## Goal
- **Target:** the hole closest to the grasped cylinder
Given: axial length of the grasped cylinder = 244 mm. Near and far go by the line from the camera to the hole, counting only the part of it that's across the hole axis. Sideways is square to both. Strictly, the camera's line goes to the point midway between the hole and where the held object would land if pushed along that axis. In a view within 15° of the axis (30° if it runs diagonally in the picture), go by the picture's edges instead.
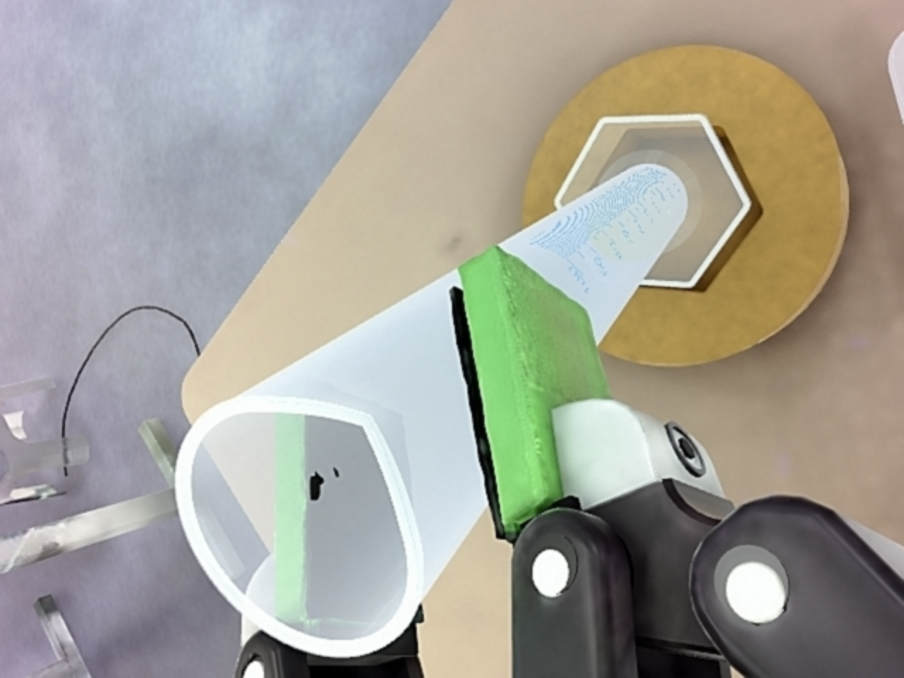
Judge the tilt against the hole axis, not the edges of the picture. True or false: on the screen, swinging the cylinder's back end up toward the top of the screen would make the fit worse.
False
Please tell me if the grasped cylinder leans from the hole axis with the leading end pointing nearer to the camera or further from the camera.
further
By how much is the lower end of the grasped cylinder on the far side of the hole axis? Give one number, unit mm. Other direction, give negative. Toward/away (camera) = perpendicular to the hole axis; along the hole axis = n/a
1.6
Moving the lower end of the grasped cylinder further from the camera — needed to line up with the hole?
no
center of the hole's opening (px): (664, 209)
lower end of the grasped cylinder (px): (648, 202)
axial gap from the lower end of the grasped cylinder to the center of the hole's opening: 20.2 mm
